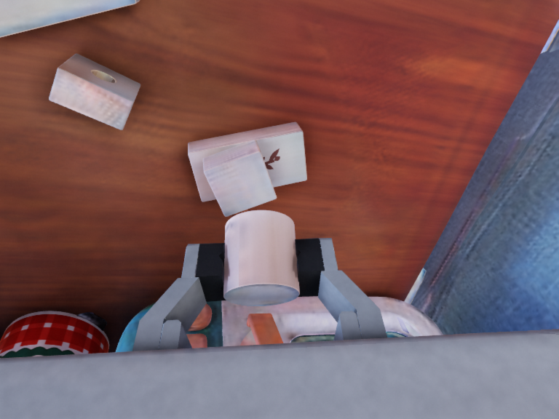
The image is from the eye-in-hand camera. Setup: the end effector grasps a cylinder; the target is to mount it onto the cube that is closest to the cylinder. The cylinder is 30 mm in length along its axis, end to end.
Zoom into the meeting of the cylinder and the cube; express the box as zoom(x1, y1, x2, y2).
zoom(130, 120, 380, 370)
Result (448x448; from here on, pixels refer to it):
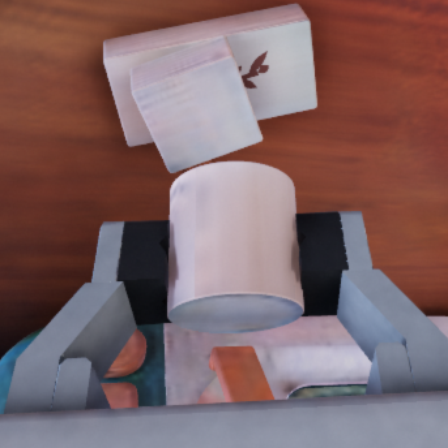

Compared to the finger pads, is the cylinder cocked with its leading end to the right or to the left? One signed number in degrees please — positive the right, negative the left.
0

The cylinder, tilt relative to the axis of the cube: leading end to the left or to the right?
right

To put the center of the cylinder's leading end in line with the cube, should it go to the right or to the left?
left

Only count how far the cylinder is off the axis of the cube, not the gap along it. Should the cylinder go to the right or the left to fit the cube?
It should go to the left.

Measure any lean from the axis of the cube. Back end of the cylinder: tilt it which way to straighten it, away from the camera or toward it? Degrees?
Toward the camera, 25°

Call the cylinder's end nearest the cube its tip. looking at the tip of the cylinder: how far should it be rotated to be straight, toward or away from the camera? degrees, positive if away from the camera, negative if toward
+25°

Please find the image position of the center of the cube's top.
(200, 118)

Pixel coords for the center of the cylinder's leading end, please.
(232, 190)

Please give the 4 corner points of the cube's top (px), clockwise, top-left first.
(129, 92), (234, 54), (264, 141), (169, 175)

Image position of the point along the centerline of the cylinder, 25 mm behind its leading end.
(235, 293)

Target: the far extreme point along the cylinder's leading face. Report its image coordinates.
(244, 216)

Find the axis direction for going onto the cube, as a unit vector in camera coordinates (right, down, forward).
[-0.20, -0.54, 0.81]

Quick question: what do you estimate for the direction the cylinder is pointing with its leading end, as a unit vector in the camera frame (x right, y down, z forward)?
[-0.05, -0.87, 0.50]

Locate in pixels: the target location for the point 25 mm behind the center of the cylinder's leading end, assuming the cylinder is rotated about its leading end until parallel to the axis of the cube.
(252, 262)

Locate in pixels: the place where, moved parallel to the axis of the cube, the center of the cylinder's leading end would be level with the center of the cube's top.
(211, 112)
